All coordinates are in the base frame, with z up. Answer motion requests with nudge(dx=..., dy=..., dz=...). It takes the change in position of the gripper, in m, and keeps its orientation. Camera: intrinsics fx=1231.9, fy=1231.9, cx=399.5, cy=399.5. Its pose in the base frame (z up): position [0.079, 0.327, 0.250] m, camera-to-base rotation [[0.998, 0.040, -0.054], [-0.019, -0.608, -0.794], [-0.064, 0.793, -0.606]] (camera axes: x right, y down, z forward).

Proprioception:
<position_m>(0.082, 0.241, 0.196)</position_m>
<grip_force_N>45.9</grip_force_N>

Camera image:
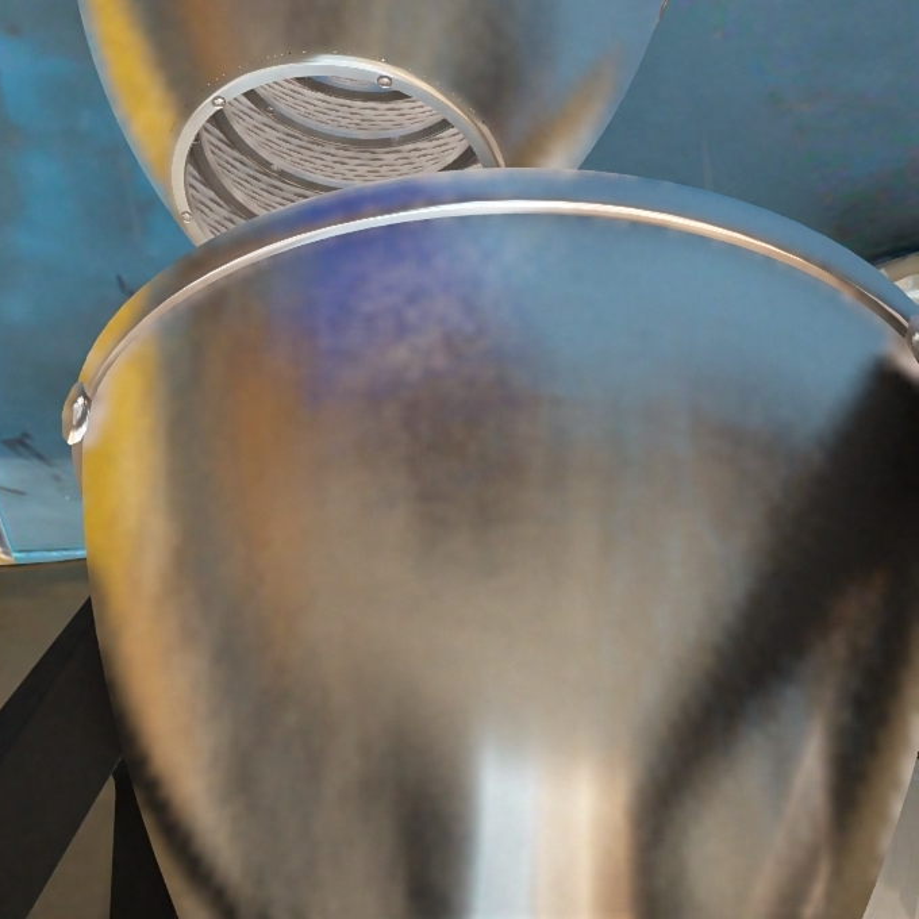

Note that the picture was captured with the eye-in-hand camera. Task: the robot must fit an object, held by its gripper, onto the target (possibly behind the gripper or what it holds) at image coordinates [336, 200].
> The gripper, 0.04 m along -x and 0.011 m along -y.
nudge(dx=-0.040, dy=-0.011, dz=0.000)
